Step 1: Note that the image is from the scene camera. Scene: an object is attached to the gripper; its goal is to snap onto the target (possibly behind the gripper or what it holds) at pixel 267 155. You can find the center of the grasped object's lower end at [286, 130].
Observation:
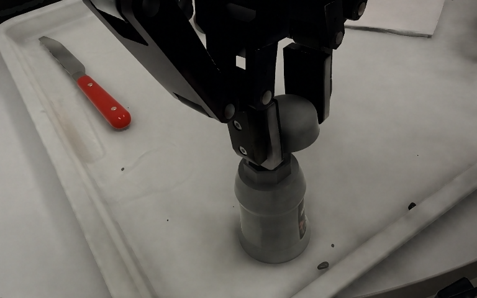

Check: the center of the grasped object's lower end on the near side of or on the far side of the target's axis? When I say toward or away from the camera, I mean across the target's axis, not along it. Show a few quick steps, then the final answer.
Leading end at [286, 130], target at [267, 155]
Gap along the axis ≈ 15.0 mm
Pushed straight on, it lands at [287, 152]
Its miss has a component of 2.4 px to the far side
Scale that way ≈ 1.44 px/mm
Offset = 2.4 / 1.44 = 1.7 mm
=> Far side

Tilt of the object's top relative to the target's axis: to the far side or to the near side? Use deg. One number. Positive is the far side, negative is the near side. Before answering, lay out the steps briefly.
Leading end at [286, 130]
10 mm back along its center line: [284, 113]
If it were straight, that would be at [285, 113]
The difference has a component of 0.4 px to the far side
At about 1.42 px/mm, that's 0.4 / 1.42 = 0.3 mm
Its top leans asin(0.3 / 10) = 2° that way, so its leading end points to the near side
=> 2

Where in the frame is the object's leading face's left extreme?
[253, 133]

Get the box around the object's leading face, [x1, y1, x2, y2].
[253, 109, 319, 153]

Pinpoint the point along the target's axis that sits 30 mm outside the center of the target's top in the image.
[263, 109]

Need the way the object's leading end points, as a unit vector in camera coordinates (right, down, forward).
[0.14, 0.72, 0.68]
